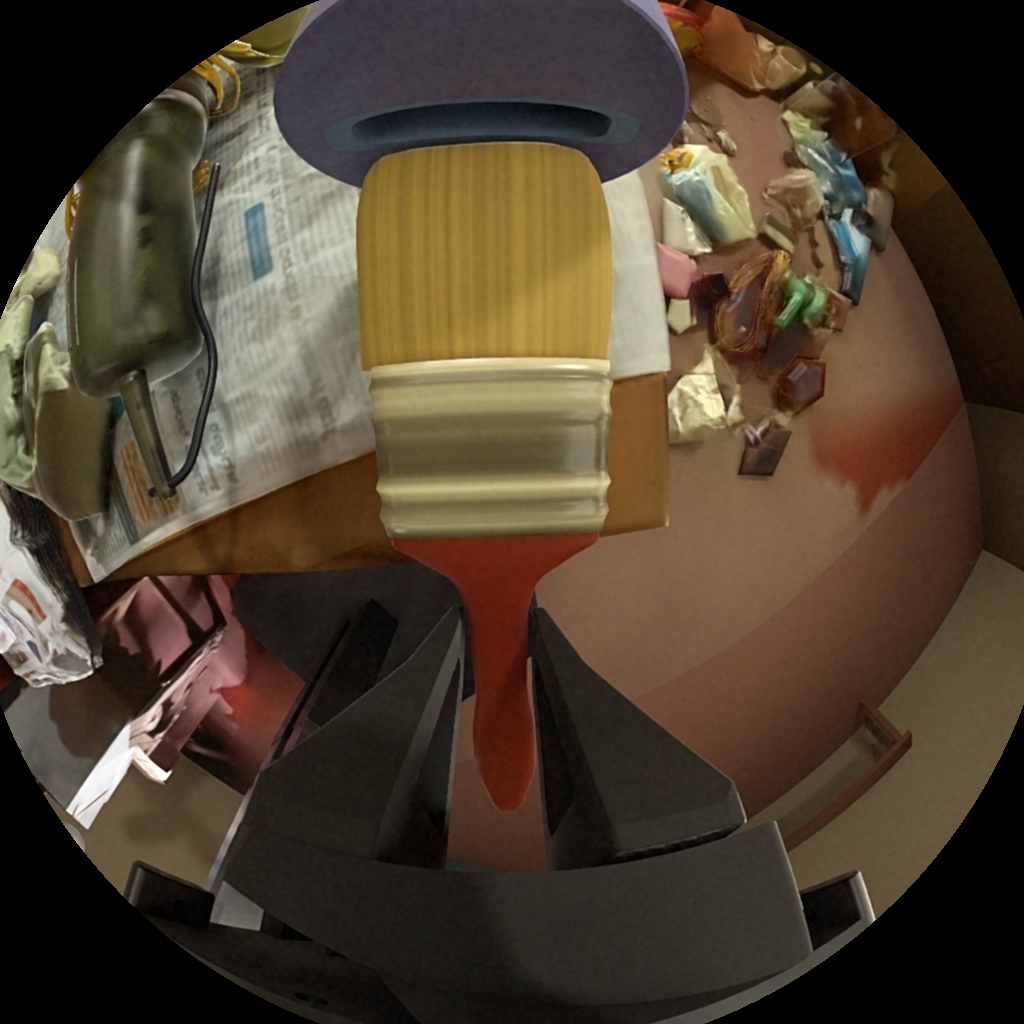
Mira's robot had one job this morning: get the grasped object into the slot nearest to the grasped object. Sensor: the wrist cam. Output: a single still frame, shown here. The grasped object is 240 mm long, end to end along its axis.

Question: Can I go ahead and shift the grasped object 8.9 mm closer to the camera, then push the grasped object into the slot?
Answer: Yes. It's already straight, so go ahead.
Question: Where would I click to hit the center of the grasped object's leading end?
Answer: [481, 144]
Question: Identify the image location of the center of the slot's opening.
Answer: [480, 119]
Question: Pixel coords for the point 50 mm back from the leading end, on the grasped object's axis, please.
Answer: [481, 318]
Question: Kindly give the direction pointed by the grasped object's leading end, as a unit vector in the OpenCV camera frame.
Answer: [-0.02, -0.95, -0.32]
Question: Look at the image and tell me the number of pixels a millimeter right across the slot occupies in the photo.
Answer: 4.4
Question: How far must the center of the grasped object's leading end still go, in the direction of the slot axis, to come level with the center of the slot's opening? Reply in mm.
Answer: 1.5 mm
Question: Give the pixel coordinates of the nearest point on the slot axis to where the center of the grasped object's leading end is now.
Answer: [480, 123]
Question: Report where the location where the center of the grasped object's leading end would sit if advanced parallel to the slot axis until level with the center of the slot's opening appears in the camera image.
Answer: [481, 139]
